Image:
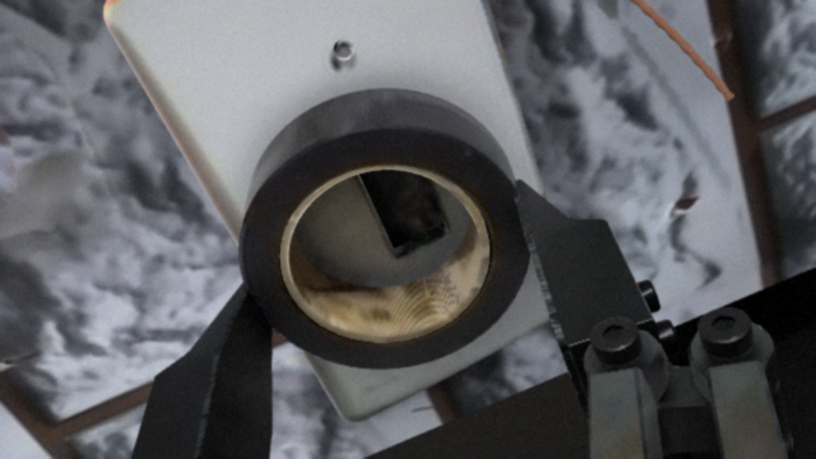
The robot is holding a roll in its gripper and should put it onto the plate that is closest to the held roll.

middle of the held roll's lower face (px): [382, 212]
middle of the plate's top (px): [383, 184]
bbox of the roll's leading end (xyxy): [247, 87, 516, 319]
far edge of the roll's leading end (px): [414, 315]
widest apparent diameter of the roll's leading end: 270 px
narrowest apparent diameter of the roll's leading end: 230 px
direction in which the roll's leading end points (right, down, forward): [-0.05, -0.53, 0.84]
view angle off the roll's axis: 31°
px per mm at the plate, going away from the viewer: 4.1
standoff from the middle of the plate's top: 5 mm
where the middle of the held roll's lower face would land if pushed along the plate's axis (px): [379, 202]
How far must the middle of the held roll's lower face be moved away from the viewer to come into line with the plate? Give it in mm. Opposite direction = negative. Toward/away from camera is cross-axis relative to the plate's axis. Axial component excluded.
-4
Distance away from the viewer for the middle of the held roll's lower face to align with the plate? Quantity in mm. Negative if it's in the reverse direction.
-4
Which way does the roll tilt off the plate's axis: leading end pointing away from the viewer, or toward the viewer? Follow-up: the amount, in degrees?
1° toward
